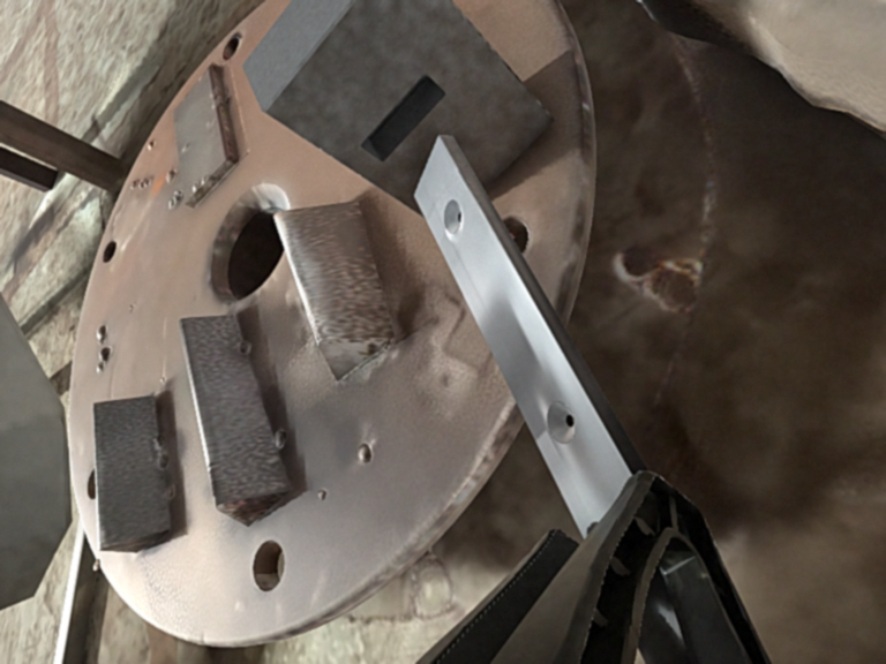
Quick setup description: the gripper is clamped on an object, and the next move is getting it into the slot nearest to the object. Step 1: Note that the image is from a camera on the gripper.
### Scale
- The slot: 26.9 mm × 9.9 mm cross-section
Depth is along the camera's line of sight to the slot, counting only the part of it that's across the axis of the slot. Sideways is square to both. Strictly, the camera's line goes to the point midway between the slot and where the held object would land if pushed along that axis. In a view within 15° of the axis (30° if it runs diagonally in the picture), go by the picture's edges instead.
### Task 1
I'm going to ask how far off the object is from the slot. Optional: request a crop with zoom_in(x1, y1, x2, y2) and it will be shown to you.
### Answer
zoom_in(290, 20, 700, 430)
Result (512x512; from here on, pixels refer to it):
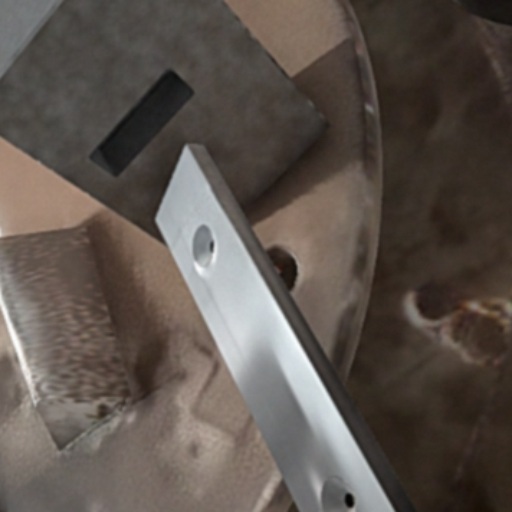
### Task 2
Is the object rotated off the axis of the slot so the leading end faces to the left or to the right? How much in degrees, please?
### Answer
Right, 4°
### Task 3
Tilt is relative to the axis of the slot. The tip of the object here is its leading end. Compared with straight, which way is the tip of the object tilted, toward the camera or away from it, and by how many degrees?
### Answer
Toward the camera, 3°
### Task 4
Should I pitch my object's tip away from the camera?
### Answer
Yes.
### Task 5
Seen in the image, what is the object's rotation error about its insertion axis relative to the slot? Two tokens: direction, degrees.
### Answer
anticlockwise 30
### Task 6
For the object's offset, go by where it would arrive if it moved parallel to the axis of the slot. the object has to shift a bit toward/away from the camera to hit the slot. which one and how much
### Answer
toward, 9.1 mm
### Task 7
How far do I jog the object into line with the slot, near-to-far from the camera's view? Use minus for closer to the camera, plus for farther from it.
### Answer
-9.1 mm
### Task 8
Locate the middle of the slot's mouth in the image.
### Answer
x=141, y=125
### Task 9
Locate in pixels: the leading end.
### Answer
x=178, y=182
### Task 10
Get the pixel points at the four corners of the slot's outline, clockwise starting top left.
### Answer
x=169, y=66, x=196, y=92, x=116, y=178, x=87, y=157
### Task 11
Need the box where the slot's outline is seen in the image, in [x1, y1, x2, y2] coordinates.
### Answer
[87, 66, 196, 178]
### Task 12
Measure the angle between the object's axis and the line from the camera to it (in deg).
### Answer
46°
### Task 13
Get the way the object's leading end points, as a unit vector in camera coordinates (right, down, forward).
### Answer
[-0.36, -0.78, 0.51]
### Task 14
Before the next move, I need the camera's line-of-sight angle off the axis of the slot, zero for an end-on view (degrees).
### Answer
38°
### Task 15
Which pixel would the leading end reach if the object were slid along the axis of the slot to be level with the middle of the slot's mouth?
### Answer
x=157, y=152
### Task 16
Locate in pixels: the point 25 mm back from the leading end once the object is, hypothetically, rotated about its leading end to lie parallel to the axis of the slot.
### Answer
x=224, y=251
